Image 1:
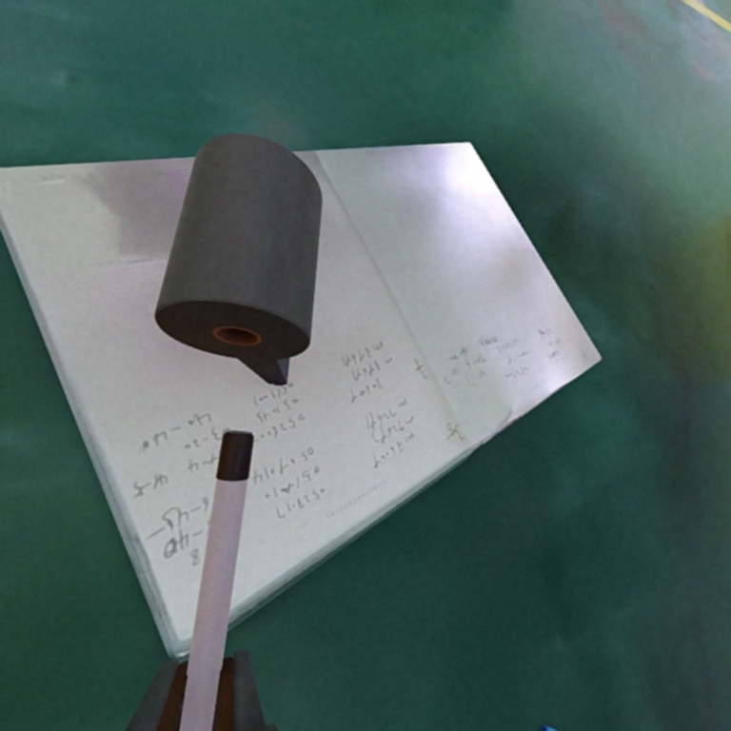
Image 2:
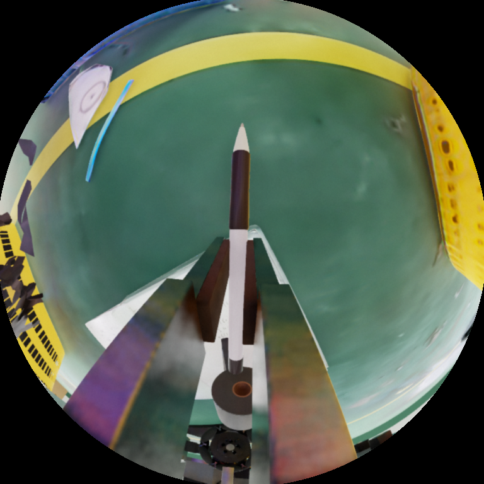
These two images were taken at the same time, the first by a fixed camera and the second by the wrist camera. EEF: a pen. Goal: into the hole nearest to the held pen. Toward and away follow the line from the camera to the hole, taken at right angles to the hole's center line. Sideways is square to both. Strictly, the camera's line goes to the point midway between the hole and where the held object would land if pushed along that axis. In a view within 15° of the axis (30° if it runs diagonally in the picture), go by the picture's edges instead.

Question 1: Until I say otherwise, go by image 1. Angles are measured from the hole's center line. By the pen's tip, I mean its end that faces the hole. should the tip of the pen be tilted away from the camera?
yes
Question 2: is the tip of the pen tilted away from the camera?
no
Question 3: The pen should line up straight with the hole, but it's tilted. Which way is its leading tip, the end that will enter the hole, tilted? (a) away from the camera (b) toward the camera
b
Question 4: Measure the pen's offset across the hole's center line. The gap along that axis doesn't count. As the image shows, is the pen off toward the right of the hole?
Yes
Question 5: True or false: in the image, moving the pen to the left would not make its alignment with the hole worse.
True
